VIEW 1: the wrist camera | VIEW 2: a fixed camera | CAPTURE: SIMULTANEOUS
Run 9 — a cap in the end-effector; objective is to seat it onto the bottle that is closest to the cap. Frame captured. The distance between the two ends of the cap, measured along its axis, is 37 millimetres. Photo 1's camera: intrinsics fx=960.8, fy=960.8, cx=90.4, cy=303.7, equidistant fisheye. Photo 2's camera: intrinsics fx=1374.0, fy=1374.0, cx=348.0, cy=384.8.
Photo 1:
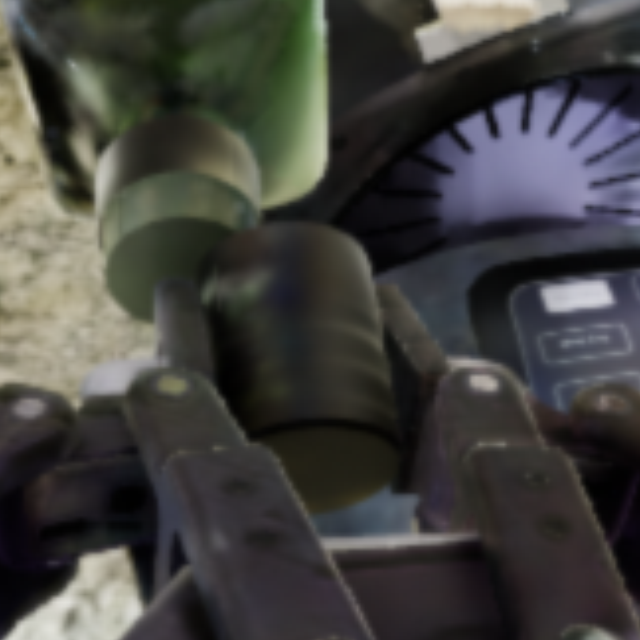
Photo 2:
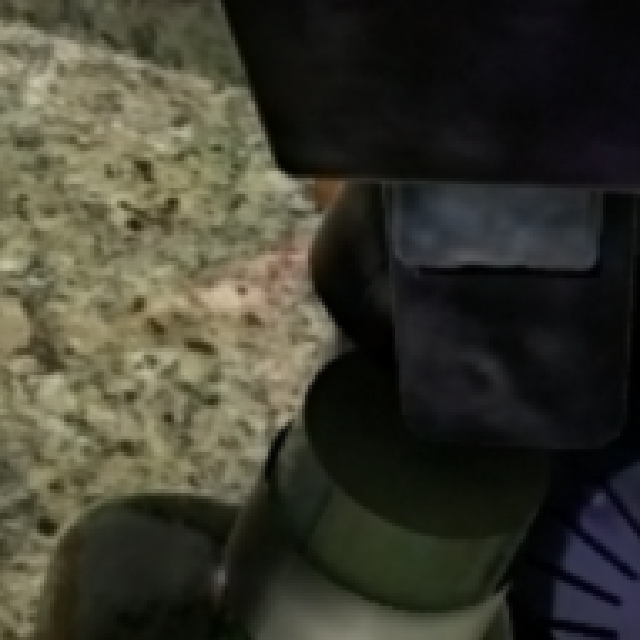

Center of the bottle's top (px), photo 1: [181, 275]
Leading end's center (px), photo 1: [281, 281]
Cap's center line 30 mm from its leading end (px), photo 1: [300, 433]
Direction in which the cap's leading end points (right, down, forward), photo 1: [0.02, -0.79, 0.61]
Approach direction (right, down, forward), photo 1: [0.04, -0.72, 0.69]
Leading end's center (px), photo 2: [435, 299]
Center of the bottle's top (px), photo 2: [428, 436]
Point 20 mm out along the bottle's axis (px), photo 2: [496, 298]
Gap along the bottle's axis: 4.5 mm
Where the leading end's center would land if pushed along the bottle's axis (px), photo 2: [422, 327]
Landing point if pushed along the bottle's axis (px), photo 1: [278, 263]
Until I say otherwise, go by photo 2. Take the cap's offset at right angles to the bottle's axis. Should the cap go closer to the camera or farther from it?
Closer
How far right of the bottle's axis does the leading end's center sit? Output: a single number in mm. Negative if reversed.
-5.7
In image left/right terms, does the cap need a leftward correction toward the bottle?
No
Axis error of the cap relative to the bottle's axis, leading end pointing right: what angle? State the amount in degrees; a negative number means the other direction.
-6
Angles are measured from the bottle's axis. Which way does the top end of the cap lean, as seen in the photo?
Right
